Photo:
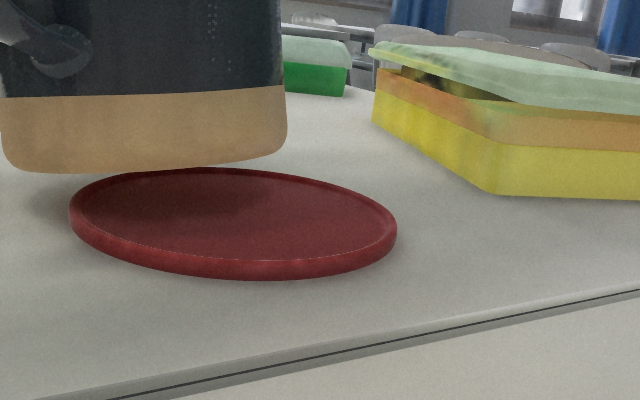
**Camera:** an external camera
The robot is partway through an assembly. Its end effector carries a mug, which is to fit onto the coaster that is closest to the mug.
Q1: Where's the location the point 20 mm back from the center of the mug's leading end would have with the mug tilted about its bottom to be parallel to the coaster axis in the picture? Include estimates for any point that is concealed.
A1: (155, 88)

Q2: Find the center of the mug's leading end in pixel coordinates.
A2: (152, 158)

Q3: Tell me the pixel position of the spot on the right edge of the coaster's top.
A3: (393, 213)

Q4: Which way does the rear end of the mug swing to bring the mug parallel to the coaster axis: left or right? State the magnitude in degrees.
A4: 7° right

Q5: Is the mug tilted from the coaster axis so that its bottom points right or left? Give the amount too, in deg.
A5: 7° right

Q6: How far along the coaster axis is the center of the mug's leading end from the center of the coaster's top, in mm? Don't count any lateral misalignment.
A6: 9.3 mm

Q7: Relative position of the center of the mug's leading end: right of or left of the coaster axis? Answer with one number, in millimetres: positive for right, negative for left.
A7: -24.6

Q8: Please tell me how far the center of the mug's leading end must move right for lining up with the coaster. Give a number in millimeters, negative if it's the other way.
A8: 24.6

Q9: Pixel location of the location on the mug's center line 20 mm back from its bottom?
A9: (146, 87)

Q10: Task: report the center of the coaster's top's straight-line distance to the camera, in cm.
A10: 20.2 cm

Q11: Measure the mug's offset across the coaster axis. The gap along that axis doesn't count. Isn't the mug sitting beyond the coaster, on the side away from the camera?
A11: Yes

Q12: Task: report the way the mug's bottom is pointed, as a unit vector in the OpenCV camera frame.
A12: [0.05, 0.99, 0.16]

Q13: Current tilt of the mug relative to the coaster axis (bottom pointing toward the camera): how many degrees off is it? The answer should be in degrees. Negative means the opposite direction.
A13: 7

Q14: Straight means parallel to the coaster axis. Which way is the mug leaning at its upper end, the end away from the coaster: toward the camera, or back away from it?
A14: Back away from it

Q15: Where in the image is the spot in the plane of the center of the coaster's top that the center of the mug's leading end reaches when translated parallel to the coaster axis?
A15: (151, 189)

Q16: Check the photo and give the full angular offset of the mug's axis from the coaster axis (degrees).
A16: 10
